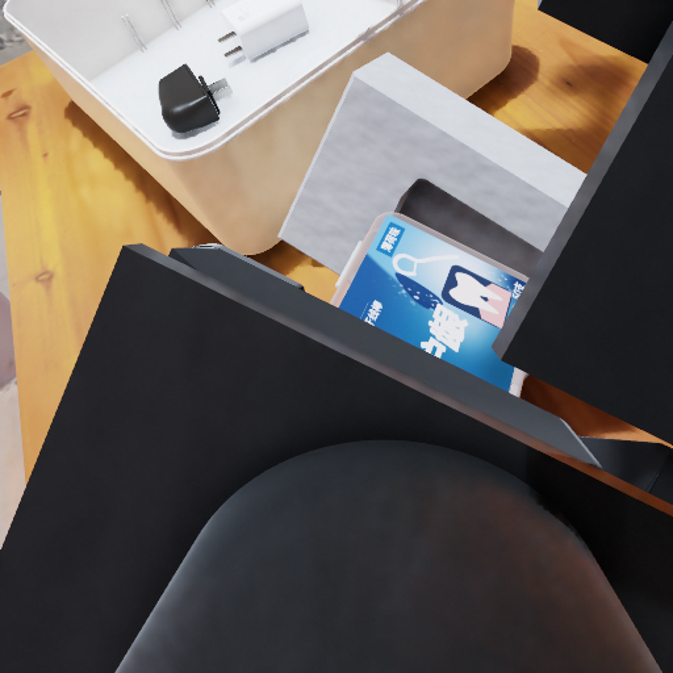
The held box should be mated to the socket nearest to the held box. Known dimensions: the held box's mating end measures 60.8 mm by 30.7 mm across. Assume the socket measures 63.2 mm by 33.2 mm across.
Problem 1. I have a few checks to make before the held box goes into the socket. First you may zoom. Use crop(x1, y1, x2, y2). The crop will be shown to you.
crop(270, 50, 630, 410)
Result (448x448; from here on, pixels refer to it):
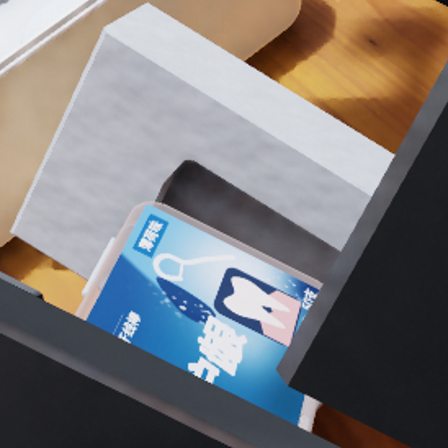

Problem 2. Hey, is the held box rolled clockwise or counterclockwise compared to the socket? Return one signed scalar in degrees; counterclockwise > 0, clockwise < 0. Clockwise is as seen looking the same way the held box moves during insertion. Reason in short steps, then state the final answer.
Across its leading end, its midline runs from (135, 233) to (302, 316)
Matched to the socket, that would run from (136, 230) to (299, 319)
So it's rolled about 3° counterclockwise
Answer: 3

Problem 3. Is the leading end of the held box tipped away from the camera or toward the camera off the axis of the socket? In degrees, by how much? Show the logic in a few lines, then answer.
If it were straight, the held box would be seen about 28° from end-on
It's seen about 42° from end-on
Its tail end leans 42 - 28 = 14° away from the camera, so its leading end points toward the camera
Answer: Toward, 14°

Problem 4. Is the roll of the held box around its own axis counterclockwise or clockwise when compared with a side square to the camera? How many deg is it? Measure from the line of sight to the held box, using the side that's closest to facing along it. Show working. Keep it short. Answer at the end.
Across its leading end, its midline runs from (135, 233) to (302, 316)
Square to the camera, that would run from (131, 244) to (309, 306)
So it's rolled about 10° clockwise
Answer: Clockwise, 10°
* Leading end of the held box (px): (218, 275)
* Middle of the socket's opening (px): (246, 258)
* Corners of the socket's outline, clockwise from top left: (182, 153), (376, 273), (305, 355), (128, 245)
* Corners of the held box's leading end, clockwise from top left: (154, 194), (331, 282), (276, 347), (118, 268)
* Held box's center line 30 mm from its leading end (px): (190, 352)
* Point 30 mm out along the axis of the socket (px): (227, 306)
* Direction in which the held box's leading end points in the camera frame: [0.34, -0.71, 0.62]
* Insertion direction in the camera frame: [0.33, -0.51, 0.79]
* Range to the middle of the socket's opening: 23.2 cm
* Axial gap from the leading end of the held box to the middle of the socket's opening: 15.5 mm
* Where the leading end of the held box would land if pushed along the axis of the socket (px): (229, 252)
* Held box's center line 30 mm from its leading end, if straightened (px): (195, 327)
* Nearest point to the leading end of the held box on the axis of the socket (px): (237, 281)
